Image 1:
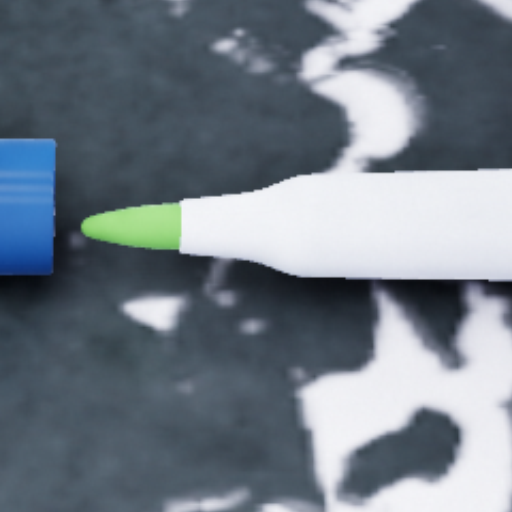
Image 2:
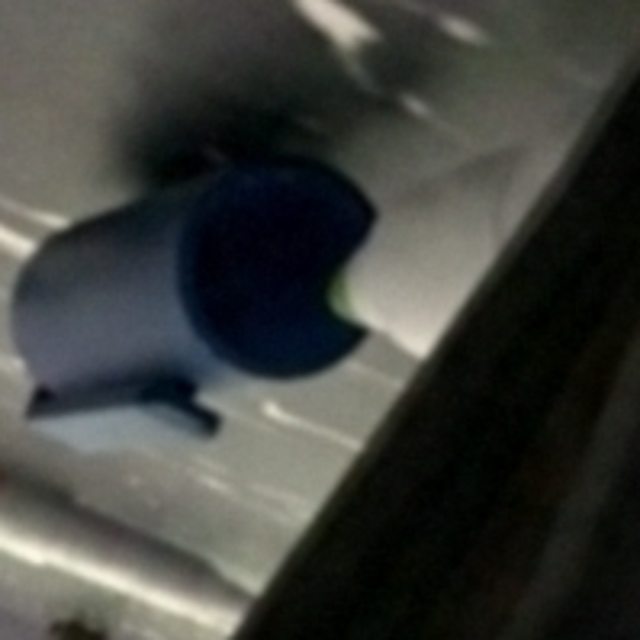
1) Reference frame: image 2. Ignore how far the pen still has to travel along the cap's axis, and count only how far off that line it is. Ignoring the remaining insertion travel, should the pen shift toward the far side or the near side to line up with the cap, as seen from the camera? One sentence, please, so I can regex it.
It should shift toward the near side.
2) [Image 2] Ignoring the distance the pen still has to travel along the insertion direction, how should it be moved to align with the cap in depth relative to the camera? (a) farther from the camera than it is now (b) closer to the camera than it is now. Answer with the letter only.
b
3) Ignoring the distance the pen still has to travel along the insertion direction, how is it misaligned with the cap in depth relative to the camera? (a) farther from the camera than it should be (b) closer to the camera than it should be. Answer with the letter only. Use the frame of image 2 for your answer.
a
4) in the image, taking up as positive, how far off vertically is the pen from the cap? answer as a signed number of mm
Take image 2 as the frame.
-2 mm
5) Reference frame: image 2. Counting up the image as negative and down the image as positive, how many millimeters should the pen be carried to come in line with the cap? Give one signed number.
-2 mm
